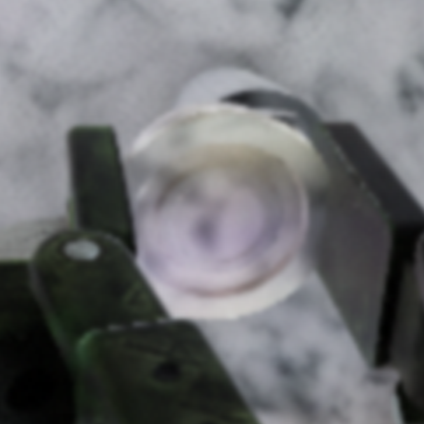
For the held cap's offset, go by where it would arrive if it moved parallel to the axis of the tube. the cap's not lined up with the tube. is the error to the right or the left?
to the left

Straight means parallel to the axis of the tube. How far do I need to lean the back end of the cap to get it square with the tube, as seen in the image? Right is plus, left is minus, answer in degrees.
-5.1°

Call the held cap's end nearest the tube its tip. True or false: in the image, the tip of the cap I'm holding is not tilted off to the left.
False

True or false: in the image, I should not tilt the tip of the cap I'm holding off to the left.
True

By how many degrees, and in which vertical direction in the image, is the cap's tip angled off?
18.9° up
